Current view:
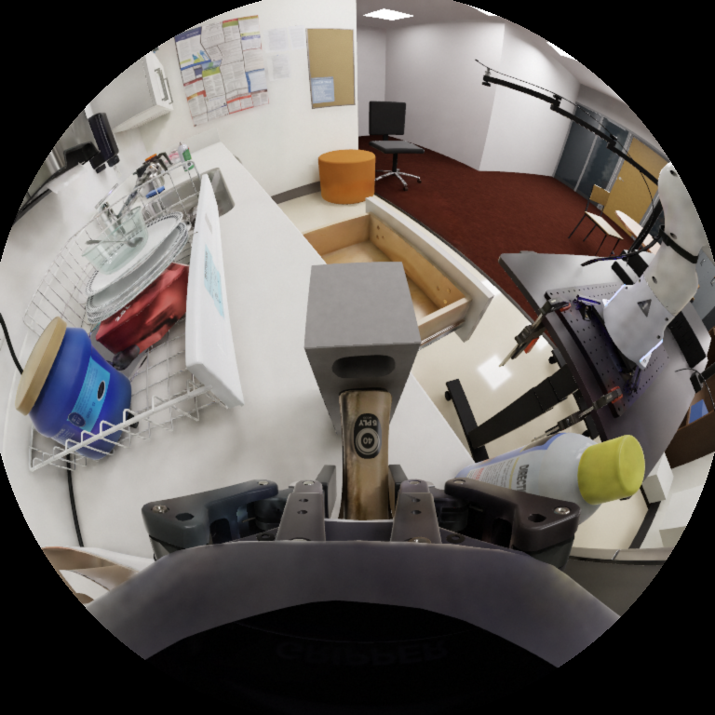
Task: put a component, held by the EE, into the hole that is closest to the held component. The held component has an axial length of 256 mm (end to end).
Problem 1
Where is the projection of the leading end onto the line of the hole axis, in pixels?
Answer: [363, 402]
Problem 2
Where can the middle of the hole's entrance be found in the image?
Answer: [363, 395]
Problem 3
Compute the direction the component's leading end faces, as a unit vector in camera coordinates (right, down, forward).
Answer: [0.02, -0.87, 0.50]
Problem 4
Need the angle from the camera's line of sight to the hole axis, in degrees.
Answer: 69°
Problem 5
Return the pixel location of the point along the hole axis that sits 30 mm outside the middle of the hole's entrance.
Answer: [366, 438]
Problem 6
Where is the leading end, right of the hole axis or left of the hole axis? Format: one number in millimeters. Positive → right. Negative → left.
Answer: 1.5
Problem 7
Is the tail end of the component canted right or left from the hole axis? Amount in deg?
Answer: Left, 4°
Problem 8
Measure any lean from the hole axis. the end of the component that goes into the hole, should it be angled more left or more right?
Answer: left
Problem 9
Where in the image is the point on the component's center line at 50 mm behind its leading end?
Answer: [364, 476]
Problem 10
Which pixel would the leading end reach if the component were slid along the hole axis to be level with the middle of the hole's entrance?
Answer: [365, 389]
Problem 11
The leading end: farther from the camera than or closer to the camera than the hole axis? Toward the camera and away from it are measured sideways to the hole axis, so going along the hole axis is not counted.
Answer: Closer
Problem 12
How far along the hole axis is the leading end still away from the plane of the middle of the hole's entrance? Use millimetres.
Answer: 4.8 mm
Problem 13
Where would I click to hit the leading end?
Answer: [365, 396]
